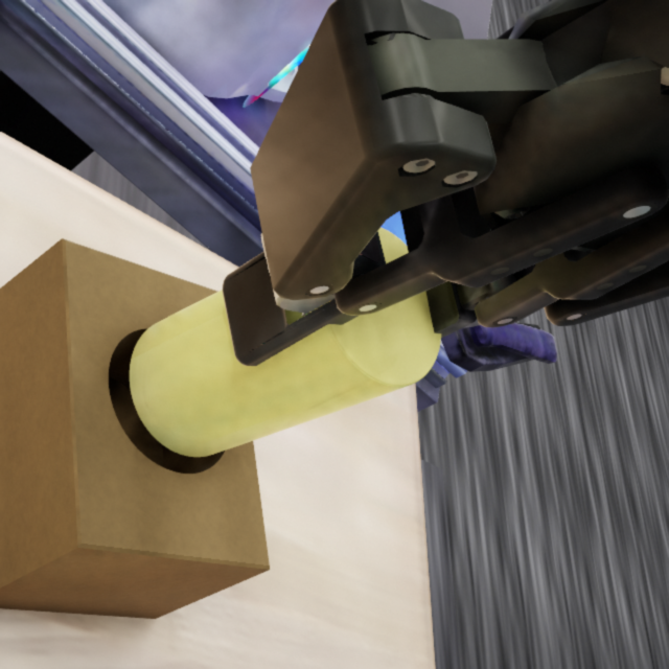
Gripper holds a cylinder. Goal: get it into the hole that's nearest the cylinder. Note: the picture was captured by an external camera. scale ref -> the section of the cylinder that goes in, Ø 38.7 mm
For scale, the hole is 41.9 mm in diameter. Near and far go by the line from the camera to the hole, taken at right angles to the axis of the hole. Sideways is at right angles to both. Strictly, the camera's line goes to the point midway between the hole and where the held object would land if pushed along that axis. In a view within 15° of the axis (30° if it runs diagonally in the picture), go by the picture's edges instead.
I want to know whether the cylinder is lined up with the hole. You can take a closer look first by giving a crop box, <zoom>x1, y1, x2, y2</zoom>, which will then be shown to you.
<zoom>50, 240, 300, 490</zoom>
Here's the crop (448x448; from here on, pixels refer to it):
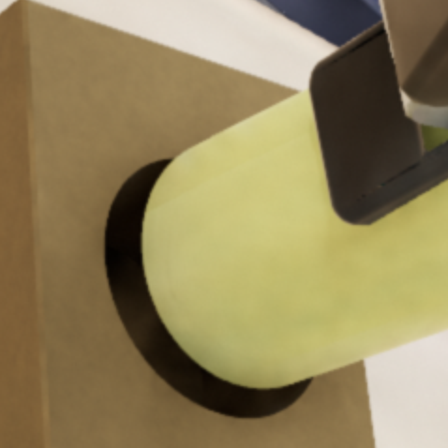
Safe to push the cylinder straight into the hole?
No. Tilt the cylinder's rear end 4 deg toward the top of the picture and 9 deg away from the viewer, pivoting on its leading end. Move the cylinder 3.6 mm toward the viewer. Then push it straight in.
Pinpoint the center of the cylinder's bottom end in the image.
(247, 262)
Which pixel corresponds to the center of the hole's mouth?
(217, 285)
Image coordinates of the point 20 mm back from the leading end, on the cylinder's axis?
(327, 226)
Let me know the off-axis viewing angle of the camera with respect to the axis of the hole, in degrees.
46 deg
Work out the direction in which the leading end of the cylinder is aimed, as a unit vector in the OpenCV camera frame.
[-0.66, 0.29, 0.69]
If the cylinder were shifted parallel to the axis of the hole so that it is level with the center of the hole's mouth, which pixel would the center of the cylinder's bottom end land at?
(229, 273)
